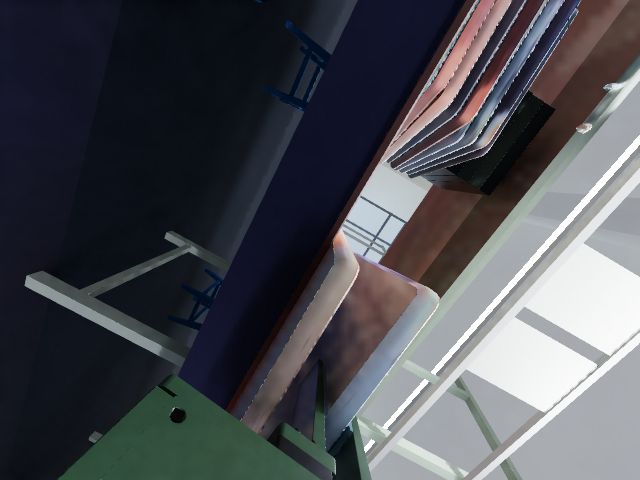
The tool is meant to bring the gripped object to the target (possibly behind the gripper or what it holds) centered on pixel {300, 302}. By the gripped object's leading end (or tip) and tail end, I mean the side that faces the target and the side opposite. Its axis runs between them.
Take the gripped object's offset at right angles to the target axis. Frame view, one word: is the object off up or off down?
down

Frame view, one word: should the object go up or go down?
up
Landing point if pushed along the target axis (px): (296, 309)

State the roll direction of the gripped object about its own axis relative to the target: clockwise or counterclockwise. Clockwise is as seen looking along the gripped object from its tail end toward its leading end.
Clockwise
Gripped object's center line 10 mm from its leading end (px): (326, 327)
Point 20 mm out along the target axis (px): (316, 311)
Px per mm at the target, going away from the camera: 0.1

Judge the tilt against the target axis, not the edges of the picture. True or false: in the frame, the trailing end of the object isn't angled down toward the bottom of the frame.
False

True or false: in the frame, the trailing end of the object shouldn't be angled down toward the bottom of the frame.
True
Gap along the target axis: 3.0 cm
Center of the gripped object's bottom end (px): (319, 322)
